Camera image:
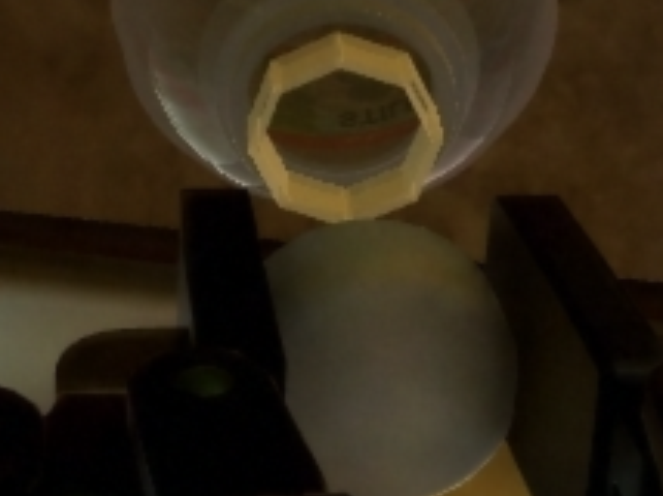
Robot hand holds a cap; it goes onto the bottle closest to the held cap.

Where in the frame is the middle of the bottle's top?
(344, 144)
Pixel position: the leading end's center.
(364, 341)
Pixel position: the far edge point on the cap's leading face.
(376, 458)
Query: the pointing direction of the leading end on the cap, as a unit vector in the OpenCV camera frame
[0.03, -0.32, 0.95]
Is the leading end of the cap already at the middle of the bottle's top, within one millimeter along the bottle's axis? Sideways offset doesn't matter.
no
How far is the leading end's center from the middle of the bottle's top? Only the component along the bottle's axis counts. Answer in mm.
31.1 mm
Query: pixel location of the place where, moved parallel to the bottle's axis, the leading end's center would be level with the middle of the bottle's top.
(349, 190)
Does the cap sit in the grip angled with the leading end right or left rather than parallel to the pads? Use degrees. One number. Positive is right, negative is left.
1
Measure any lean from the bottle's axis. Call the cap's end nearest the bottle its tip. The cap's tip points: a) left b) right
a
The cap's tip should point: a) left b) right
b
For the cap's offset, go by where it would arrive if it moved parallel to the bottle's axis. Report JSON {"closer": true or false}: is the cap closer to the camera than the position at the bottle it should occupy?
{"closer": false}
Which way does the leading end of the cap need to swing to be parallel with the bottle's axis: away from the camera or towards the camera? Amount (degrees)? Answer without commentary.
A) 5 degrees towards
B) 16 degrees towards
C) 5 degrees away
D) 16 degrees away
A
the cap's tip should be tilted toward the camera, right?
yes
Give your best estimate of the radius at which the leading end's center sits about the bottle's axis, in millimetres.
6.3 mm
